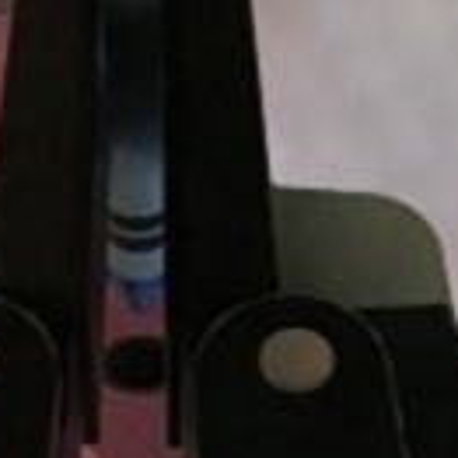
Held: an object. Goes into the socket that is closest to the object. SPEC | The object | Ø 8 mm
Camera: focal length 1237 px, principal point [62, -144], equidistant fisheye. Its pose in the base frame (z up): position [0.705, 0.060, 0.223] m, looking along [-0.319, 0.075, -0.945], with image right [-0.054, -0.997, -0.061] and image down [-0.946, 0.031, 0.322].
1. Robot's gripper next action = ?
Tilt the object's back end 21 degrees further from the camera, pivoting on its leading end. Then guide it straight in.
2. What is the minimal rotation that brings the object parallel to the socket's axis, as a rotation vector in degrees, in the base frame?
[0, 21, 0]
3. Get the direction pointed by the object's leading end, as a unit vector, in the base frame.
[-0.93, 0.01, -0.36]
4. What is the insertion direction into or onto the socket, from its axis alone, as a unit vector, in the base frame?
[-1.00, 0.00, 0.00]
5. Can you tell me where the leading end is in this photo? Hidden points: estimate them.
[141, 306]
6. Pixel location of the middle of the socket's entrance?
[141, 363]
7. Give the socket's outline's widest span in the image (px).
73 px
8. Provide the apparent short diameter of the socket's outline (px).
48 px
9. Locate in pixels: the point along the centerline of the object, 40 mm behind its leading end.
[135, 93]
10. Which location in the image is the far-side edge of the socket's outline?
[140, 340]
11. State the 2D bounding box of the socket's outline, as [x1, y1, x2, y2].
[105, 340, 178, 388]
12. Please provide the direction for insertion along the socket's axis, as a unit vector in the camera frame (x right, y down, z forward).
[0.05, 0.95, 0.32]
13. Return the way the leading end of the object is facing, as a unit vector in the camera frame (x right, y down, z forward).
[0.06, 0.77, 0.64]
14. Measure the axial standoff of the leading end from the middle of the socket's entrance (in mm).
9.4 mm
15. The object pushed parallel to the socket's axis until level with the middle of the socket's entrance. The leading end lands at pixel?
[143, 364]
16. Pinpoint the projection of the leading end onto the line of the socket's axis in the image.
[140, 305]
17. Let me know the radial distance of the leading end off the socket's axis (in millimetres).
0.3 mm
